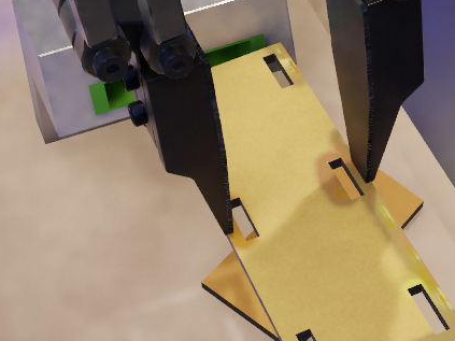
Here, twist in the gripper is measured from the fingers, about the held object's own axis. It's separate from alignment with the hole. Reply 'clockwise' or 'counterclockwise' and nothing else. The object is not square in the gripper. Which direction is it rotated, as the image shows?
counterclockwise

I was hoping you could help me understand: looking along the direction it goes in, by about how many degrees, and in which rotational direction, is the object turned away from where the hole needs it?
4° counterclockwise

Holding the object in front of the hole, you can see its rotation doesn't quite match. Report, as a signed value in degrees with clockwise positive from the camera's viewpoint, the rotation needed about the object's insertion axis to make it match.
+4 degrees

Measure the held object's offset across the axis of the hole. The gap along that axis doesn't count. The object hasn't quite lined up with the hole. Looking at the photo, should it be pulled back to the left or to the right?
It should be pulled back to the left.

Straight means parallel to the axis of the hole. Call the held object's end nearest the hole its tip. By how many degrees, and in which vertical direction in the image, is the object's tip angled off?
14° up

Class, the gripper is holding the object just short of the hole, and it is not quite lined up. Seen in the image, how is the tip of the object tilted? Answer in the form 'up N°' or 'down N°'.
up 14°

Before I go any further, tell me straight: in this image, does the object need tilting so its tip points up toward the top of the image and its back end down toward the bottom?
No

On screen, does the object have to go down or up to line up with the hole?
Down

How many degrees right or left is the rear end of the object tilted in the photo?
4° right.
